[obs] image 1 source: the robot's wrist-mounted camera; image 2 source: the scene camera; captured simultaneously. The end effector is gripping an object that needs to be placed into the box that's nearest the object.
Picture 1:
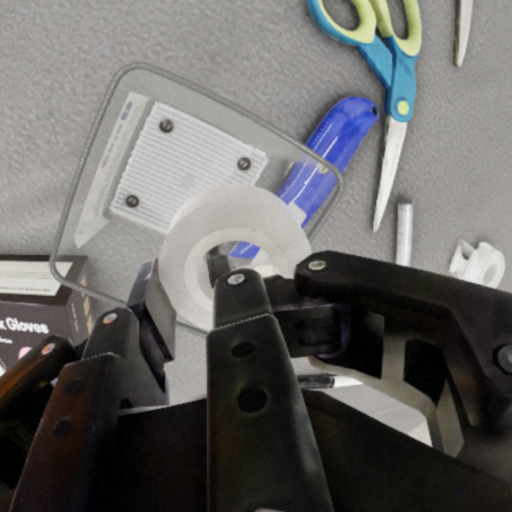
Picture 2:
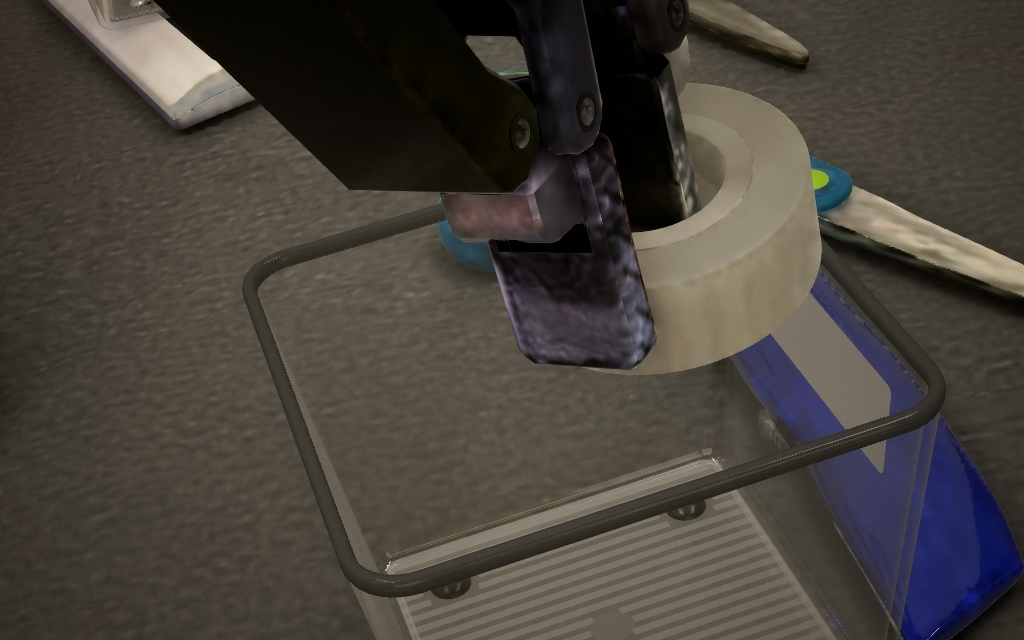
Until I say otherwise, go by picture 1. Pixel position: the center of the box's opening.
(190, 226)
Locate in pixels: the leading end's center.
(235, 250)
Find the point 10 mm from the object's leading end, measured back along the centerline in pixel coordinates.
(235, 263)
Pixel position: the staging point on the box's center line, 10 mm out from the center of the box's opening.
(190, 236)
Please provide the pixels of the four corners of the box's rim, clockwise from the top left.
(125, 60), (347, 180), (232, 344), (49, 276)
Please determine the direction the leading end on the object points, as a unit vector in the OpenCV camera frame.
[0.11, -0.56, 0.82]
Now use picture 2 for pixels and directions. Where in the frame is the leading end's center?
(663, 264)
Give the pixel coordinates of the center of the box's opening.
(563, 323)
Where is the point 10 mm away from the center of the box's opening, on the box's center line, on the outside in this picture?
(556, 276)
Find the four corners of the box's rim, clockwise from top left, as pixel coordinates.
(244, 265), (712, 127), (950, 394), (364, 587)
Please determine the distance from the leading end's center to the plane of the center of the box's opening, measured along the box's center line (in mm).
5 mm
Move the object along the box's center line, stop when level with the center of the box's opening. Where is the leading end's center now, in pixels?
(666, 289)
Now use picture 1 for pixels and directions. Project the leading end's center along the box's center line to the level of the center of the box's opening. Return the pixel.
(233, 244)
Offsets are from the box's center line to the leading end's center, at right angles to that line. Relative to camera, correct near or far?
Near
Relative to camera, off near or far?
Far
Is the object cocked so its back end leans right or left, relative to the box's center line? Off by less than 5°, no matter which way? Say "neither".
Left
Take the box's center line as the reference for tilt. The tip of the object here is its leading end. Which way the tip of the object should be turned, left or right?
It should be turned to the left.
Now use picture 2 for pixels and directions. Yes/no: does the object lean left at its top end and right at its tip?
yes
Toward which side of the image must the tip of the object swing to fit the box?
Left
